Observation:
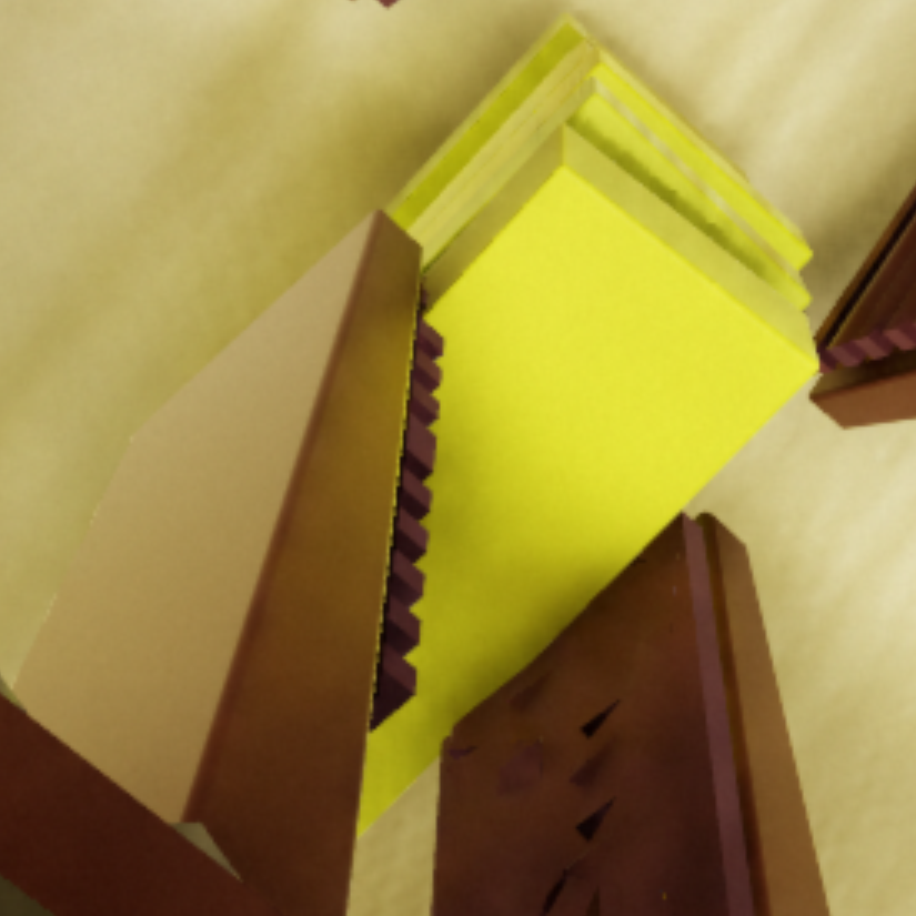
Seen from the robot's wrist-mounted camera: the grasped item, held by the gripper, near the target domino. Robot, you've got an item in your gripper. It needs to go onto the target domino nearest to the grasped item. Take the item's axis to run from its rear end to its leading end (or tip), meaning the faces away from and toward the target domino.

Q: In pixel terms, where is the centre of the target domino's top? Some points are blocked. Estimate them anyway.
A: (466, 437)
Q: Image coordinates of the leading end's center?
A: (452, 471)
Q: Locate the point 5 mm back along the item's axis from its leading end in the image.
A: (450, 510)
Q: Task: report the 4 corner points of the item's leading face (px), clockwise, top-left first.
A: (561, 119), (809, 315), (356, 781), (113, 618)
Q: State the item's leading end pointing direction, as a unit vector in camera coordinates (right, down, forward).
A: [-0.02, -0.39, 0.92]
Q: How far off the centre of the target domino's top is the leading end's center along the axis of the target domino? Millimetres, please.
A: 6.3 mm
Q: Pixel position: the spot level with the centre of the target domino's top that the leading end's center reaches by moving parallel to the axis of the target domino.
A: (454, 439)
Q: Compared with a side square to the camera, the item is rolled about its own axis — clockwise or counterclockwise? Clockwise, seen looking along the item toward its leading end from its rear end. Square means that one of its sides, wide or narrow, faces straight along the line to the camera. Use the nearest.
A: clockwise
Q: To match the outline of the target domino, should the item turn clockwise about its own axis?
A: yes
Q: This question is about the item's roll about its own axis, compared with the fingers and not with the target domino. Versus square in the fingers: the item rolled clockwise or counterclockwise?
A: counterclockwise
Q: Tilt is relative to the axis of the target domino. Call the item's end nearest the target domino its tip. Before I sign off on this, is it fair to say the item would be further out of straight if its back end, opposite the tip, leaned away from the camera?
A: Yes
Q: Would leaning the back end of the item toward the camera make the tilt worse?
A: No
